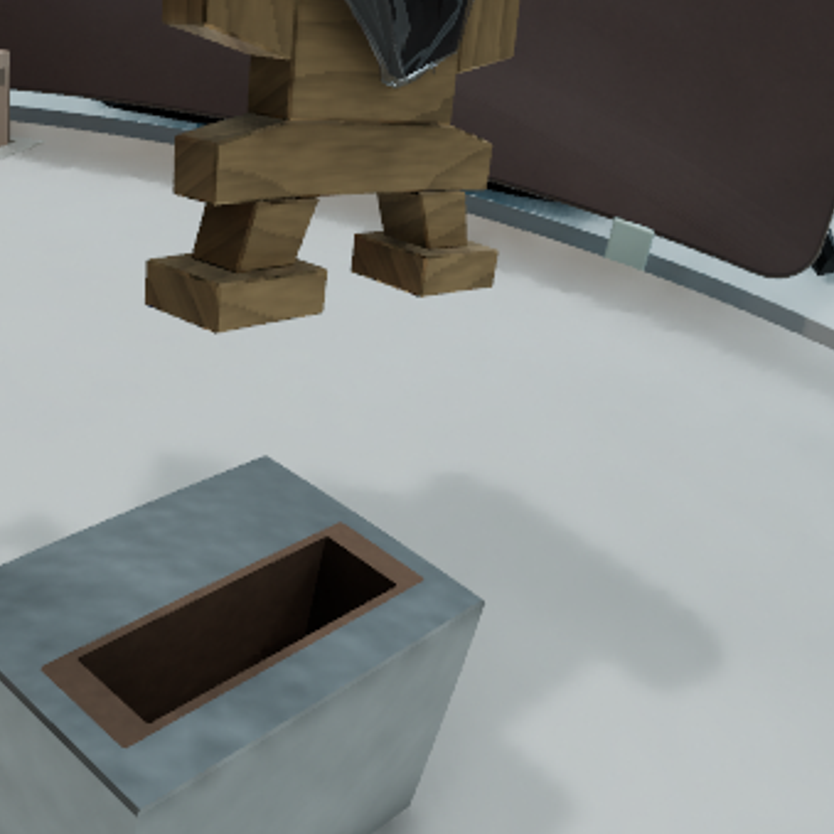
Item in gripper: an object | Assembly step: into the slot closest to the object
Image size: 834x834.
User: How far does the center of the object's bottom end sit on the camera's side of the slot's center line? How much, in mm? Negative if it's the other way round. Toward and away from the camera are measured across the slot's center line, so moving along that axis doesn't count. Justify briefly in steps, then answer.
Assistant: Leading end at x=337, y=291, slot at x=248, y=618
Gap along the axis ≈ 52.3 mm
Pushed straight in, it lands at x=276, y=640
Its miss has a component of 16.6 px nearer to the camera
Scale that way ≈ 4.53 px/mm
Offset = 16.6 / 4.53 = 3.7 mm
Final answer: 3.7

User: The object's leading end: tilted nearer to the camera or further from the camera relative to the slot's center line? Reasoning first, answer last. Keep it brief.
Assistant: Leading end at x=337, y=291
20 mm back along its center line: x=355, y=117
If it were straight, that would be at x=362, y=121
The difference has a component of 3.3 px further from the camera
At about 1.76 px/mm, that's 3.3 / 1.76 = 1.9 mm
Its upper end leans asin(1.9 / 20) = 5° that way, so its leading end points nearer to the camera
Final answer: nearer

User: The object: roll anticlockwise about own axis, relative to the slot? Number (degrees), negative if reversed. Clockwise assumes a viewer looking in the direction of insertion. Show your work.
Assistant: Across its leading end, its midline runs from x=302, y=278 to x=375, y=305
Matched to the slot, that would run from x=301, y=278 to x=376, y=305
So it's rolled about 2° clockwise
Final answer: -2
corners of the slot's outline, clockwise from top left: x=76, y=658, x=327, y=535, x=398, y=585, x=148, y=724
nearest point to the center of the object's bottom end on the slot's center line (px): x=300, y=274
